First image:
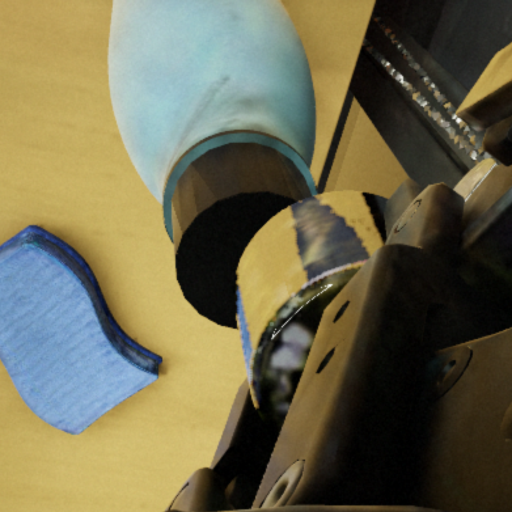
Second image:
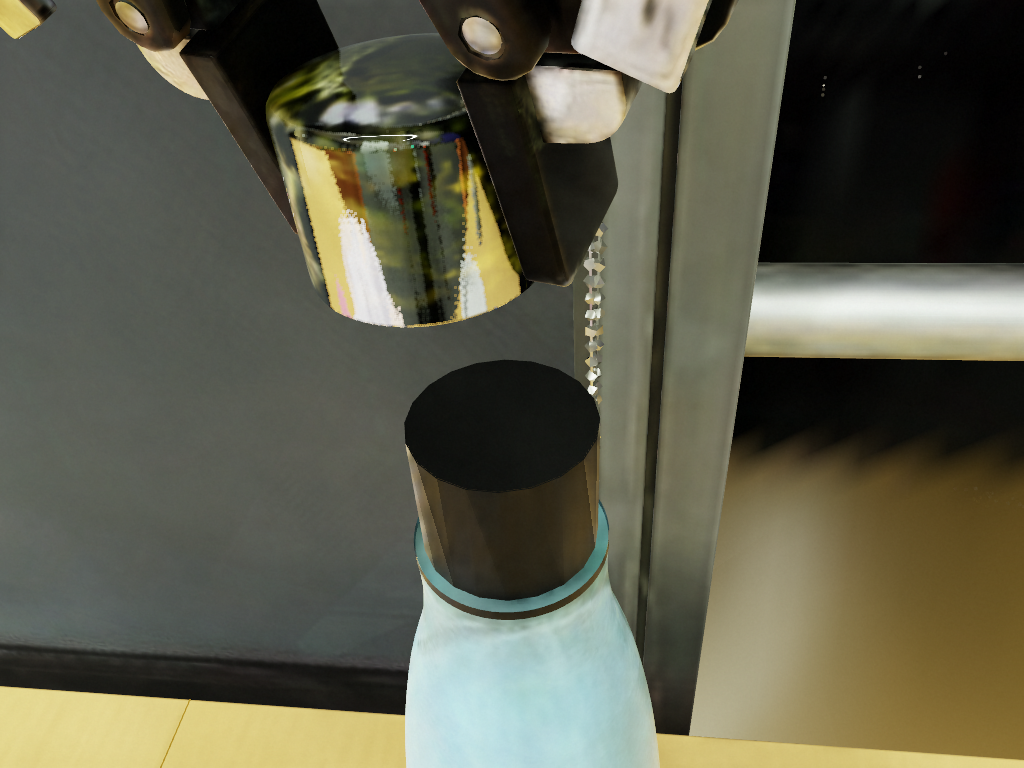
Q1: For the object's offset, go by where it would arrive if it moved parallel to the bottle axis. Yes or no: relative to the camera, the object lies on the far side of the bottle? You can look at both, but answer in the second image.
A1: Yes
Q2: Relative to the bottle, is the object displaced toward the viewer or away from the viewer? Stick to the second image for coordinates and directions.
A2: Away from the viewer
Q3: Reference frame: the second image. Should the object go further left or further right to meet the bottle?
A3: right
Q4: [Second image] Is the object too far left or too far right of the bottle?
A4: left
